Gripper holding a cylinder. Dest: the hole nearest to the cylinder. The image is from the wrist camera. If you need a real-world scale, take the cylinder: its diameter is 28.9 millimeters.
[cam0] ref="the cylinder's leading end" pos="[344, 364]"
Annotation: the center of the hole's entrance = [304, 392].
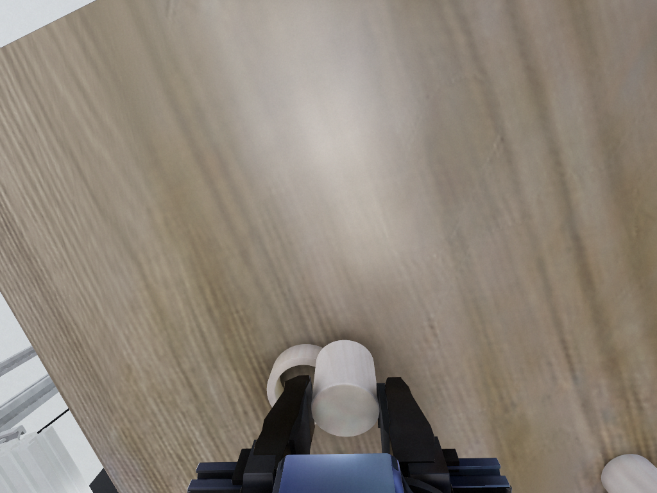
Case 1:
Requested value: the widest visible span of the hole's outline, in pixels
60

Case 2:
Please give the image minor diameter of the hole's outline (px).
53

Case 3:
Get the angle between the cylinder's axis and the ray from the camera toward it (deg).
38

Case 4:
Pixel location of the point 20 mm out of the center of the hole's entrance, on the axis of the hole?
[300, 418]

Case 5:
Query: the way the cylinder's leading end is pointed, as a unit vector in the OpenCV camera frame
[0.04, -0.33, 0.94]

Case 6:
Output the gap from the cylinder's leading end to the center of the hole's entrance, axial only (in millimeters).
5.9

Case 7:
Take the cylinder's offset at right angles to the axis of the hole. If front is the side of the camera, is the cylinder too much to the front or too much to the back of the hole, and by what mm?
Too much to the front, 22.2 mm.

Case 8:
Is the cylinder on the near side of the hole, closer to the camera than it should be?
Yes

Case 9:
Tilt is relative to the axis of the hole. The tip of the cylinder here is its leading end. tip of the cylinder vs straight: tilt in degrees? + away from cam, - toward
-8°

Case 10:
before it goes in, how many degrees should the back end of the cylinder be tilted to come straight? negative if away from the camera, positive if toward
+8°

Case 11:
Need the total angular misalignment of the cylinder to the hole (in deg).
8
